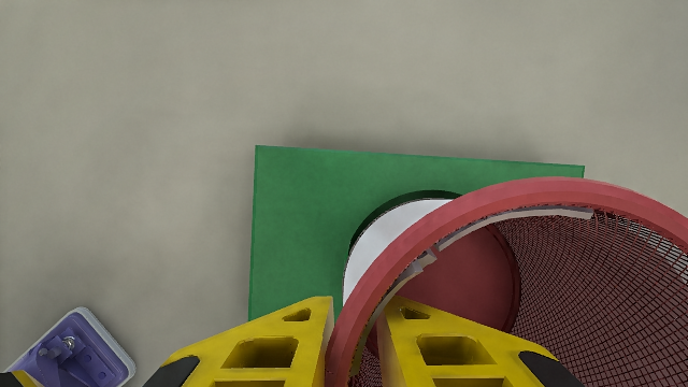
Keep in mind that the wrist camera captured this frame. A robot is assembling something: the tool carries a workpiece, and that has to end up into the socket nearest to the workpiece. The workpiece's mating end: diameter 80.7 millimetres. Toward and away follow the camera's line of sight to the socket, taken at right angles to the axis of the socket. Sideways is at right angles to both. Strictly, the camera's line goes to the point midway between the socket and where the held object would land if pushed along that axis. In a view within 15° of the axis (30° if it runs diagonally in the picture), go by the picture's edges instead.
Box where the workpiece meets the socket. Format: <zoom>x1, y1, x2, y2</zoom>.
<zoom>240, 37, 590, 387</zoom>
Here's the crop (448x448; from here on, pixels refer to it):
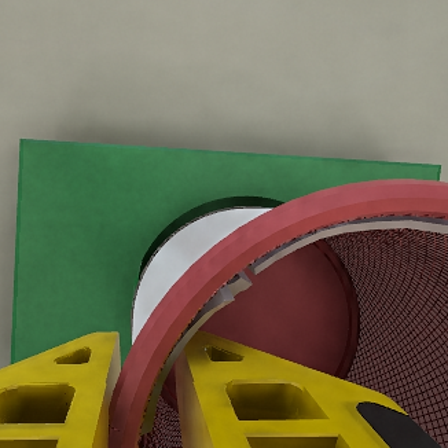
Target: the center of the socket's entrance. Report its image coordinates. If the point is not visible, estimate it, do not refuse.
[244, 309]
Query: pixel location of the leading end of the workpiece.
[245, 321]
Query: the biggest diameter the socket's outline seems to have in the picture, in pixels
230 px
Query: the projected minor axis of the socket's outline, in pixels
220 px
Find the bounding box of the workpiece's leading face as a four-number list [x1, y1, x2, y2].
[131, 206, 359, 435]
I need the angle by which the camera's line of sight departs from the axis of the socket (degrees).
18.5 deg
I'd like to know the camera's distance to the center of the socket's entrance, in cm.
19.4 cm
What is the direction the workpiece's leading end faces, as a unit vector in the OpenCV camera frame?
[-0.02, -0.01, 1.00]
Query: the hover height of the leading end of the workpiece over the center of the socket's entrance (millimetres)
14 mm
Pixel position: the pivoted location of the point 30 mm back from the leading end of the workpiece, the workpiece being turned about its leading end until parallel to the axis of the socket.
[259, 355]
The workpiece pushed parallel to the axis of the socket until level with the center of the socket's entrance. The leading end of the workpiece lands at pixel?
[241, 309]
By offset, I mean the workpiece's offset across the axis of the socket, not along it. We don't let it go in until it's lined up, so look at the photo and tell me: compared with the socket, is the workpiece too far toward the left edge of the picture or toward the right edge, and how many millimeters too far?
Toward the left edge, 1 mm
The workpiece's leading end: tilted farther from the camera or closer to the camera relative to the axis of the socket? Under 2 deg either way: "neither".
neither
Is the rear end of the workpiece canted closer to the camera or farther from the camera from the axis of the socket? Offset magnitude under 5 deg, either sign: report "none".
none
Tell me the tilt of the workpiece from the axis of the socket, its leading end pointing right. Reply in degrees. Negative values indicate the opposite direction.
-7.8
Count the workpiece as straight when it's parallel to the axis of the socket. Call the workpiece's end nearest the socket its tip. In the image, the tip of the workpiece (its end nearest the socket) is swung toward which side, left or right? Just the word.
left
